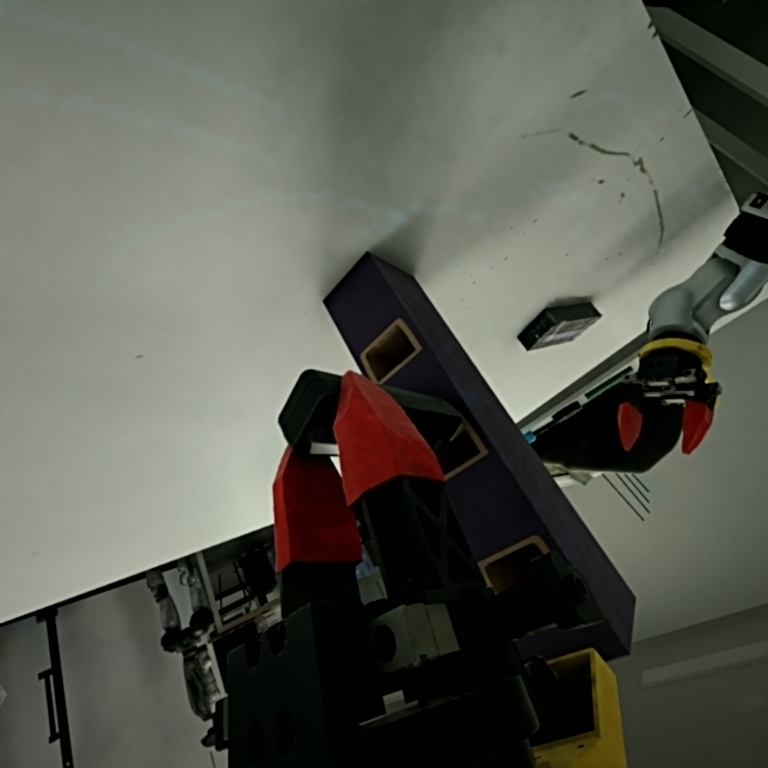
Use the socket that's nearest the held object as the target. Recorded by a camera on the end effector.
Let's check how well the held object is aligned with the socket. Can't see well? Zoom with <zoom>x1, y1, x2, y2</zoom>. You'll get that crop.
<zoom>260, 260, 530, 530</zoom>
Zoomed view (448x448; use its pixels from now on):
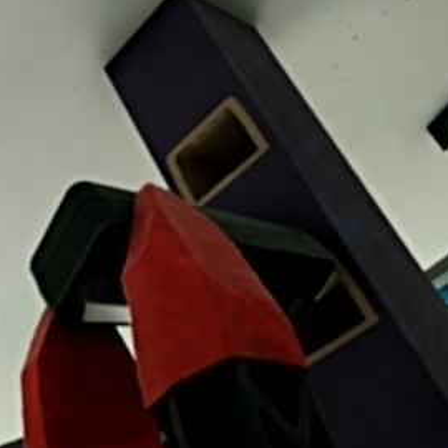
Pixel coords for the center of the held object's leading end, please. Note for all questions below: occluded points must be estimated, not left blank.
(300,279)
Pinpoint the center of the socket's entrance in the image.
(308,316)
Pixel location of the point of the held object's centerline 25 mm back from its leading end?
(249,272)
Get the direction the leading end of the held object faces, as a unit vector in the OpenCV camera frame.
[0.67, 0.16, 0.72]
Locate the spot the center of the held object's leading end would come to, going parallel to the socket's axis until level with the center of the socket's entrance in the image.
(306,278)
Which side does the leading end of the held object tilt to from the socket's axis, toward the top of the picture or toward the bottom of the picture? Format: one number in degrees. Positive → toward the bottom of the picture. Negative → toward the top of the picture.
7
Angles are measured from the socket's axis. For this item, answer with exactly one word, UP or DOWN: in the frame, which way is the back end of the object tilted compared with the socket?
UP
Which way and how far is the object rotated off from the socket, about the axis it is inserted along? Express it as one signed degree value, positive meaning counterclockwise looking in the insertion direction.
+19°
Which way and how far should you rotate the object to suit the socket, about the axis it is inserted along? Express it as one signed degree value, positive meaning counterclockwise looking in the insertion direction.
-19°
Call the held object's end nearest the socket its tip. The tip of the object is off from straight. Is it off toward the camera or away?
toward
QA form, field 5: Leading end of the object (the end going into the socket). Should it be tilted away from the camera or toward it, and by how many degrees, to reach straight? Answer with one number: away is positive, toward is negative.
6°
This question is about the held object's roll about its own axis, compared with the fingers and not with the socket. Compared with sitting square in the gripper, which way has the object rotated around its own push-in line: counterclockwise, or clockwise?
It has rotated counterclockwise, by 18 degrees.
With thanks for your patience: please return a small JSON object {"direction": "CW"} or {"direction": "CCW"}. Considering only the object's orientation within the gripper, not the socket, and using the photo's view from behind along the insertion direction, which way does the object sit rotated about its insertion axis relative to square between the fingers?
{"direction": "CCW"}
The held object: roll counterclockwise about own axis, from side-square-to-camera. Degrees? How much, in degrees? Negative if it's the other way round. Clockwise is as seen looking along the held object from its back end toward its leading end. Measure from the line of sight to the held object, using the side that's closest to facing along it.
-32
